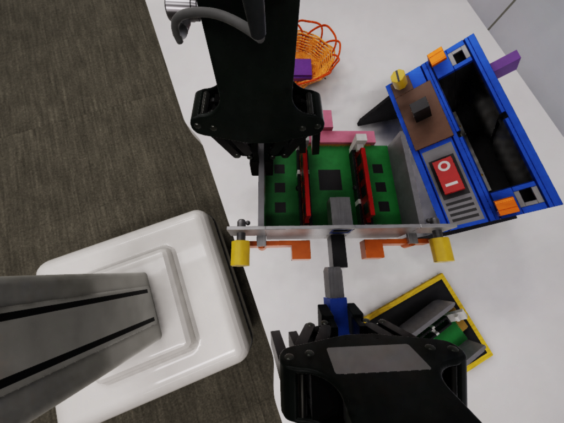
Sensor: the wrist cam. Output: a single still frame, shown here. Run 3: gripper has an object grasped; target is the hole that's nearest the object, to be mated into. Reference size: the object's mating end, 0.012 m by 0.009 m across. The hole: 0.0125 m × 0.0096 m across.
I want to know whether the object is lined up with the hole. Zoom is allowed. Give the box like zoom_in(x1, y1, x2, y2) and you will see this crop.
zoom_in(280, 210, 430, 360)
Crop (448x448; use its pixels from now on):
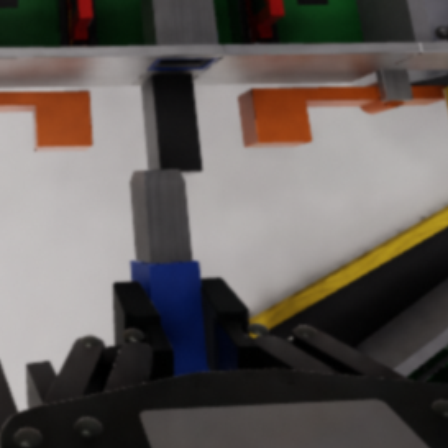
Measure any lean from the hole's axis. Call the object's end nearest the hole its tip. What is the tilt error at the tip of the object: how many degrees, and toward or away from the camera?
5° toward the camera
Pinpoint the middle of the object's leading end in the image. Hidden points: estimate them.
(156,169)
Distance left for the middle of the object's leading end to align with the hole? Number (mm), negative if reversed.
-9.6
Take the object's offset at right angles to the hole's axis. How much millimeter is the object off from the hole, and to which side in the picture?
9.6 mm to the left
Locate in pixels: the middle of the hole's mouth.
(182,64)
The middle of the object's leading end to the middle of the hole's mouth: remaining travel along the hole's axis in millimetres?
28.2 mm
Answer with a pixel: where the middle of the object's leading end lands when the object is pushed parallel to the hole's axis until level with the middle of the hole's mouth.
(147,66)
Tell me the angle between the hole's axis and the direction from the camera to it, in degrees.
77°
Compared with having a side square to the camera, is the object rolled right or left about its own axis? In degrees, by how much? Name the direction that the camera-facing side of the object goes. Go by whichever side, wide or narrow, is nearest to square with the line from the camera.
Right, 25°
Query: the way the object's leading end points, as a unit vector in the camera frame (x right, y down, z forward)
[-0.04, -0.97, 0.24]
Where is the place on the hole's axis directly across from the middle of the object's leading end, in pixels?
(193,168)
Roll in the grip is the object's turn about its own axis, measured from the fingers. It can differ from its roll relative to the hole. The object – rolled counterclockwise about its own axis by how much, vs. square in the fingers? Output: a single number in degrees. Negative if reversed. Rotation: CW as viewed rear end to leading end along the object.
-13
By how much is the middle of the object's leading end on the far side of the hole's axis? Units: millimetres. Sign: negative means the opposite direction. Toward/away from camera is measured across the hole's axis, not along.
0.1
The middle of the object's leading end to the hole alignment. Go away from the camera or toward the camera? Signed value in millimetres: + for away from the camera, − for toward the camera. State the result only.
-0.1
